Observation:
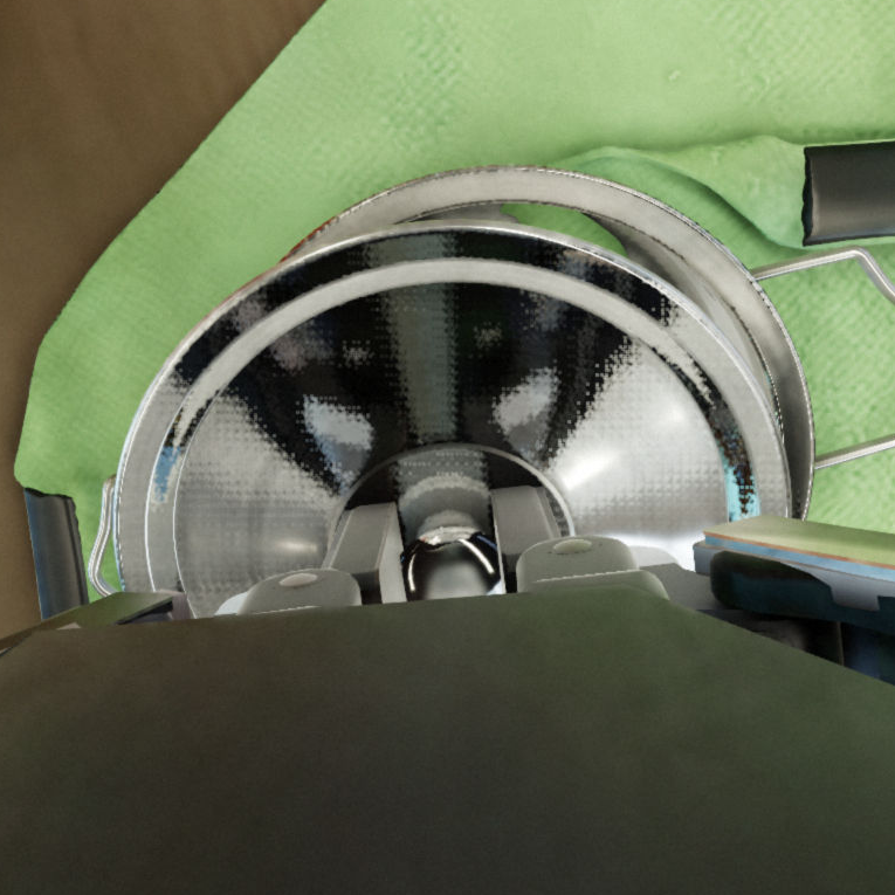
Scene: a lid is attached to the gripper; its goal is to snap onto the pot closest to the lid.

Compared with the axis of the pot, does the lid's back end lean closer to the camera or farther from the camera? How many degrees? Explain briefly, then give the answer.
If it were straight, the lid would be seen about 24° from end-on
It's seen about 32° from end-on
Its back end leans 32 - 24 = 8° farther from the camera, so its leading end points closer to the camera
Final answer: Farther, 8 degrees
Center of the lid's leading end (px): x=450, y=539
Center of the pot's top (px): x=505, y=476
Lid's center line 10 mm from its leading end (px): x=454, y=578
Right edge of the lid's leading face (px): x=787, y=480
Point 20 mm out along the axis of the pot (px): x=519, y=525
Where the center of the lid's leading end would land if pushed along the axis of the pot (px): x=443, y=489
